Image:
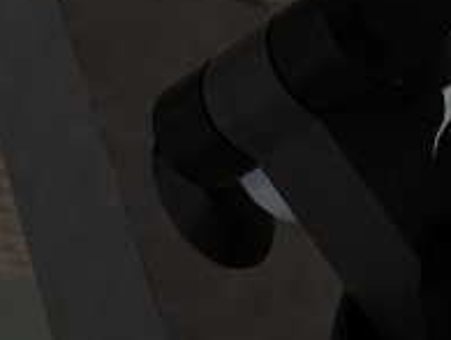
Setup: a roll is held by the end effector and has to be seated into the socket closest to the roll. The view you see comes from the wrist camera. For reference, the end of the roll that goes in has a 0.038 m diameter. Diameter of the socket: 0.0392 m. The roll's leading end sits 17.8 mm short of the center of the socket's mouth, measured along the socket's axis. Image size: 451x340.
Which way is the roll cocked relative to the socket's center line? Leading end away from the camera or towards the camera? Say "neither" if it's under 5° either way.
away
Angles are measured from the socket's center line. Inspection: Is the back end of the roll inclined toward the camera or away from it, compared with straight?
The back end is inclined 24° toward the camera.
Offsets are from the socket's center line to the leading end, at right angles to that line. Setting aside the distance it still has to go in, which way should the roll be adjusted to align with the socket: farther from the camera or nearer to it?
Nearer
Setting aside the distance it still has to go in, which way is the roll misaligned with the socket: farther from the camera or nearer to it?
Farther
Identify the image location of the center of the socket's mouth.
(216, 191)
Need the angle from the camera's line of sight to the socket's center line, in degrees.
57°
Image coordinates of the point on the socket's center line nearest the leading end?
(273, 152)
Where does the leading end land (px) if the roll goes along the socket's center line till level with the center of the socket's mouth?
(238, 182)
